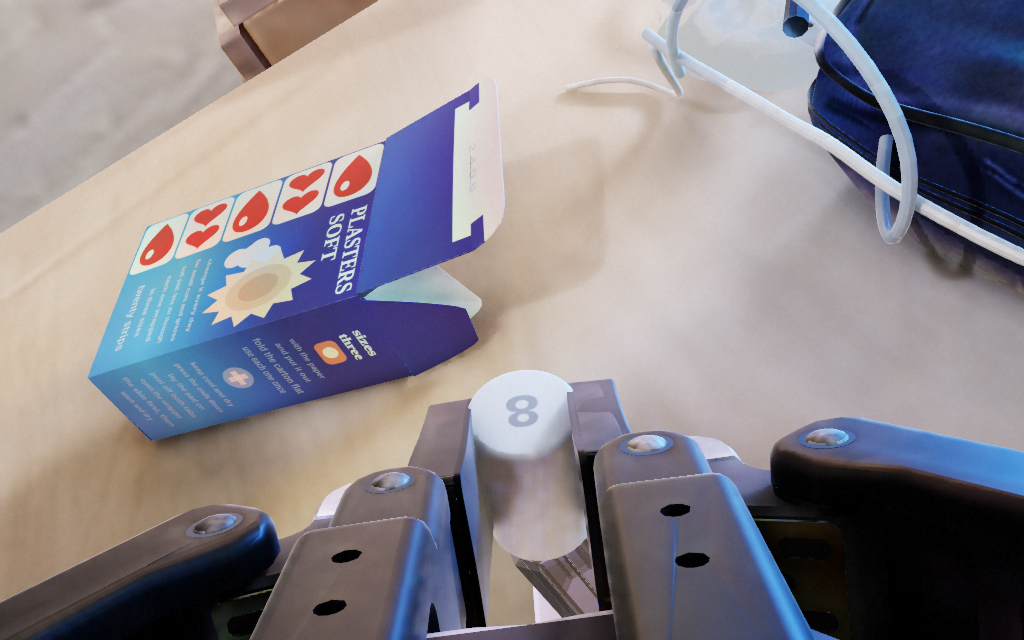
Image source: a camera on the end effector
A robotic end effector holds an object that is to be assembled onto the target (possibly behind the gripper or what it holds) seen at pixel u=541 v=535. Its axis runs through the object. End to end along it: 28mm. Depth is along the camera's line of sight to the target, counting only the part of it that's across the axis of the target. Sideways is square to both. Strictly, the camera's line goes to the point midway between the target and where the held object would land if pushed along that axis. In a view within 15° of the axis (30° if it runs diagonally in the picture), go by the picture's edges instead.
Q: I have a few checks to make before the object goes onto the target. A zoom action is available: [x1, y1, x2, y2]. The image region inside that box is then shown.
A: [360, 310, 690, 640]
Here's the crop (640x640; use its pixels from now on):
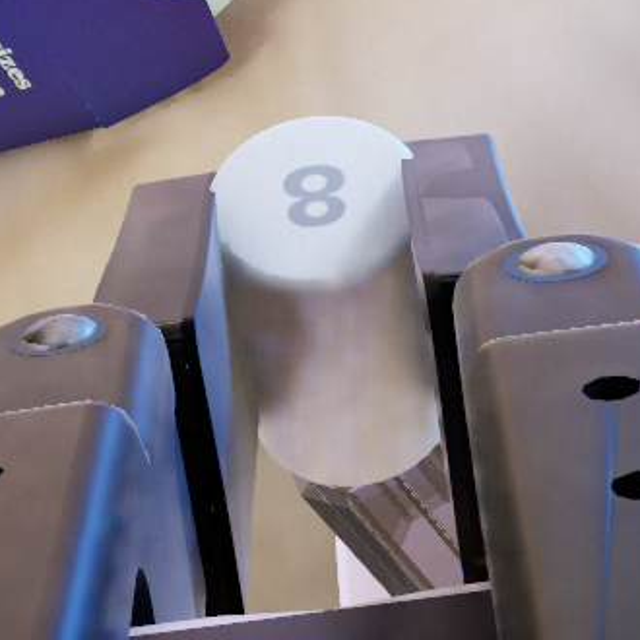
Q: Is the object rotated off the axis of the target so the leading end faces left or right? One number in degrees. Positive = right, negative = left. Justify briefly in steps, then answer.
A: Leading end at [352, 396]
20 mm back along its center line: [326, 255]
If it were straight, that would be at [254, 276]
The difference has a component of 67.9 px right
At about 12.65 px/mm, that's 67.9 / 12.65 = 5.4 mm
Its top leans asin(5.4 / 20) = 16° that way, so its leading end points left
Answer: -16
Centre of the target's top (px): [352, 437]
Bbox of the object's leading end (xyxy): [251, 312, 455, 487]
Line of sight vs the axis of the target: 37 degrees
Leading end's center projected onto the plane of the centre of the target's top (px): [379, 429]
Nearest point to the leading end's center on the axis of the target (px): [325, 405]
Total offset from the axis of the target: 2.6 mm
